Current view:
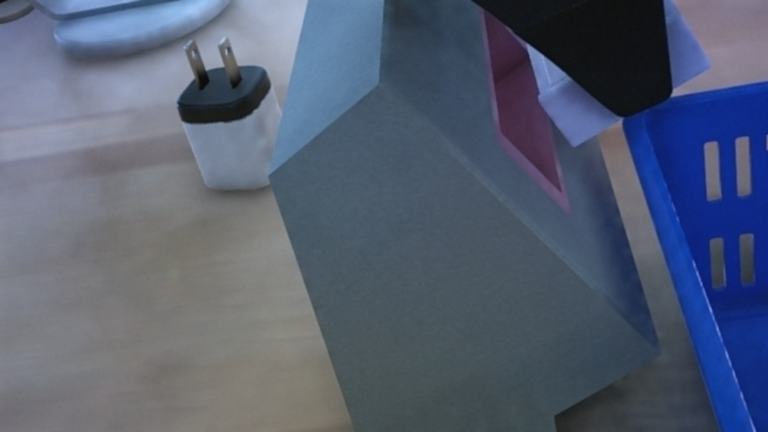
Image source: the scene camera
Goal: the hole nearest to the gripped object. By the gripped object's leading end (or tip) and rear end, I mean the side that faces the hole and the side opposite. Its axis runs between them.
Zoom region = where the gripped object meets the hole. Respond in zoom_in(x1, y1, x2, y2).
zoom_in(370, 0, 690, 320)
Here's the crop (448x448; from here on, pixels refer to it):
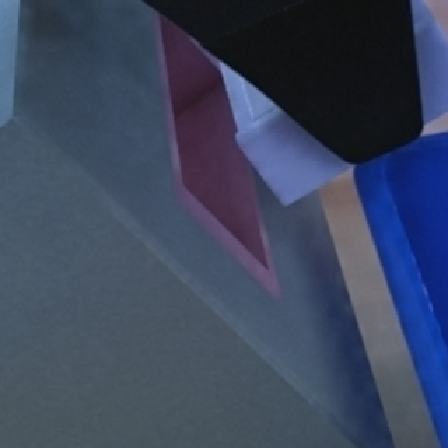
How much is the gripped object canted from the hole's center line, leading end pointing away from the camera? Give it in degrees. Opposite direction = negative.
-4
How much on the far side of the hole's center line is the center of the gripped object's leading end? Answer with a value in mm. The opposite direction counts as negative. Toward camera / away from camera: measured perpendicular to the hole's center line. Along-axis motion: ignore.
14.6
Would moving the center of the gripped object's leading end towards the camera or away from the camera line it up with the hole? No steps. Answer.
Towards
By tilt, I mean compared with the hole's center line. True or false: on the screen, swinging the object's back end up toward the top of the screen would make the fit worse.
False
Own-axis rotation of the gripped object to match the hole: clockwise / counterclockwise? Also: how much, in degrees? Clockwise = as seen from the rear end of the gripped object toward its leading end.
2° clockwise
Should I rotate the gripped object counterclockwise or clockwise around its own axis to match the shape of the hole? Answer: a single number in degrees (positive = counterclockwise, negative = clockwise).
-2
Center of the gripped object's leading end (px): [235, 88]
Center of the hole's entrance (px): [207, 124]
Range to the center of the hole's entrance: 22.0 cm
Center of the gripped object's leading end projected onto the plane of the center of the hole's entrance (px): [216, 102]
